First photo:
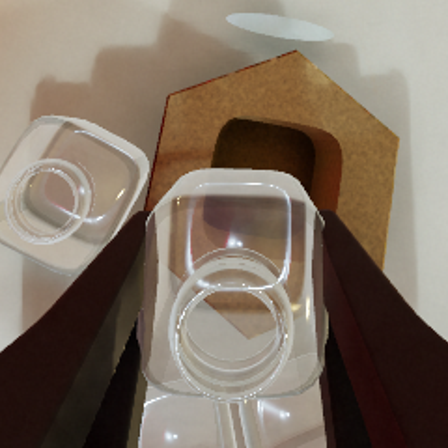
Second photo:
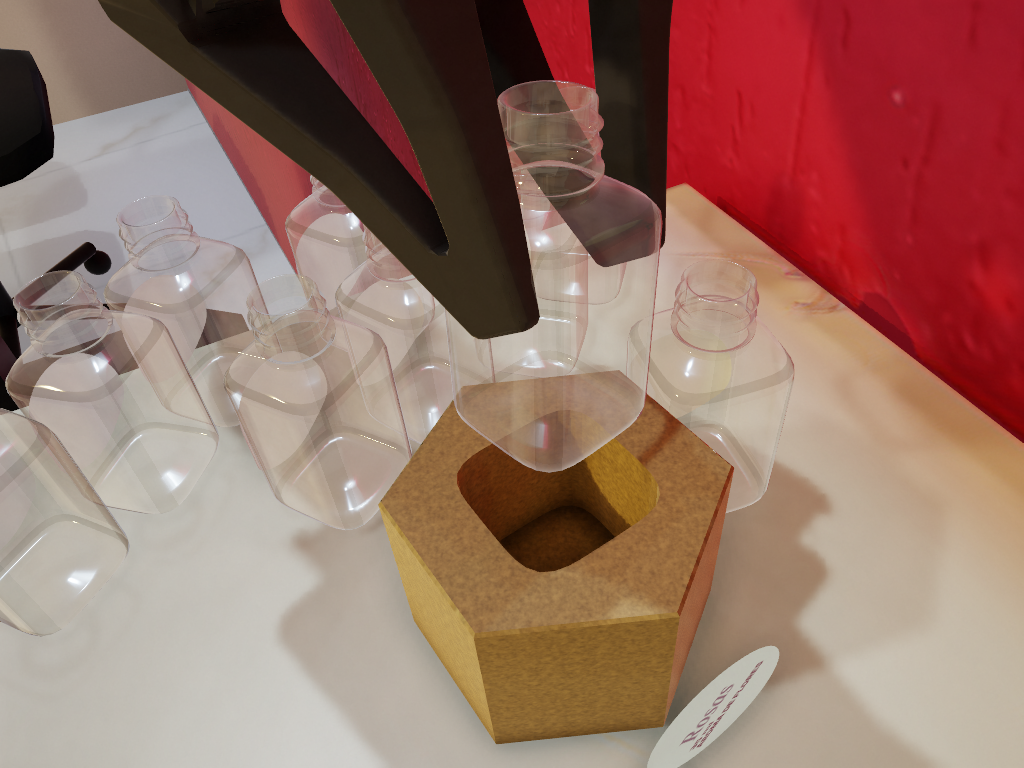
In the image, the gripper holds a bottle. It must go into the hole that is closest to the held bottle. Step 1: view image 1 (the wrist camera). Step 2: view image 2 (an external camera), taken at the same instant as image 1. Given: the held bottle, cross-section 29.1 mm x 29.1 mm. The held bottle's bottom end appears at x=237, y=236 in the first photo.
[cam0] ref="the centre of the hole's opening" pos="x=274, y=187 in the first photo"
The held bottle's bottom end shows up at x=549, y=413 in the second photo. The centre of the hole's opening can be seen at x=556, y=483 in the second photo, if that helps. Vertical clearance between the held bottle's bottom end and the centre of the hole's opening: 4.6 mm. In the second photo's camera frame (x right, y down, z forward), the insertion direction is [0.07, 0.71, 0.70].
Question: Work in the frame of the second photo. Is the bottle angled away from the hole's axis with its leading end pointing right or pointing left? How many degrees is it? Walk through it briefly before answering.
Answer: Leading end at x=549, y=413
50 mm back along its center line: x=548, y=158
If it were straight, that would be at x=535, y=175
The difference has a component of 13.4 px right
At about 6.89 px/mm, that's 13.4 / 6.89 = 1.9 mm
Its back end leans asin(1.9 / 50) = 2° that way, so its leading end points left
Answer: 2 degrees left
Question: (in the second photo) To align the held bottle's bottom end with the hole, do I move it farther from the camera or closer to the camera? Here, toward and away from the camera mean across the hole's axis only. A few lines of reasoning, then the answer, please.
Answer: Leading end at x=549, y=413, hole at x=556, y=483
Gap along the axis ≈ 4.6 mm
Pushed straight in, it lands at x=550, y=430
Its miss has a component of 54.0 px farther from the camera
Scale that way ≈ 4.17 px/mm
Offset = 54.0 / 4.17 = 12.9 mm
Answer: closer
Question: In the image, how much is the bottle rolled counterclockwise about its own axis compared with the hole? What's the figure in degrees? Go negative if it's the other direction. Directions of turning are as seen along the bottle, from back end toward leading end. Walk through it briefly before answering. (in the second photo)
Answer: Across its leading end, its midline runs from x=493, y=449 to x=599, y=380
Matched to the hole, that would run from x=486, y=443 to x=607, y=386
So it's rolled about 9° counterclockwise
Answer: 9
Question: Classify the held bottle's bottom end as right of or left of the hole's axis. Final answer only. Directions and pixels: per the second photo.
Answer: left
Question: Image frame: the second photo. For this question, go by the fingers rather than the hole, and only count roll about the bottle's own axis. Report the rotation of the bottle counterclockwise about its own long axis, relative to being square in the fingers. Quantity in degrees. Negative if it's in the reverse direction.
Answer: -1
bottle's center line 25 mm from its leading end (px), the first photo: x=235, y=267
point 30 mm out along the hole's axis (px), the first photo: x=297, y=201
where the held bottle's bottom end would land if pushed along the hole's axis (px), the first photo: x=236, y=233
